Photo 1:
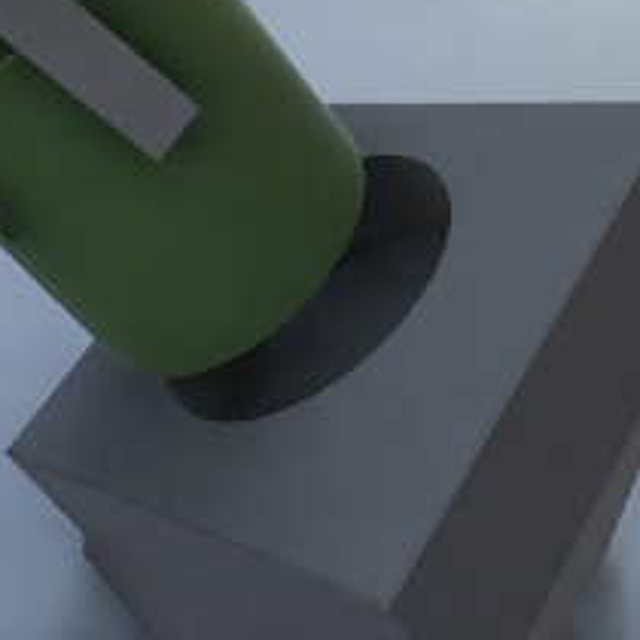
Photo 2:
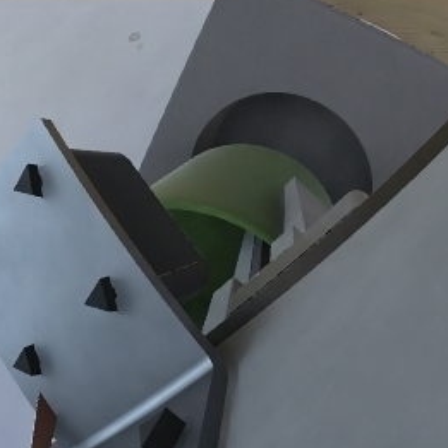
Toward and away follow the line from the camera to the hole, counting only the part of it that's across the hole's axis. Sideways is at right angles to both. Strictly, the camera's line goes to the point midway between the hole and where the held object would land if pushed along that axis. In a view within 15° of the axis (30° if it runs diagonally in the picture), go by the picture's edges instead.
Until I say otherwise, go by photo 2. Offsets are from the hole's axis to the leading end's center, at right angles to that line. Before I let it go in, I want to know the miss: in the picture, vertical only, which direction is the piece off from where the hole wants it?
Down
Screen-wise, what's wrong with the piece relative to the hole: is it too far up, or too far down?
It's too far down on the screen.
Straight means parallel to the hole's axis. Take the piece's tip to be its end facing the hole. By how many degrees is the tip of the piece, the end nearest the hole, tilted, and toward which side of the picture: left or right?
6° to the left
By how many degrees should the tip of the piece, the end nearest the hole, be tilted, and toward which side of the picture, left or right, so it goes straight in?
6° to the right
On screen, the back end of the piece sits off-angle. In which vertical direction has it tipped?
Up
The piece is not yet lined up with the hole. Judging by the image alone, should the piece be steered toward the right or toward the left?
Toward the right
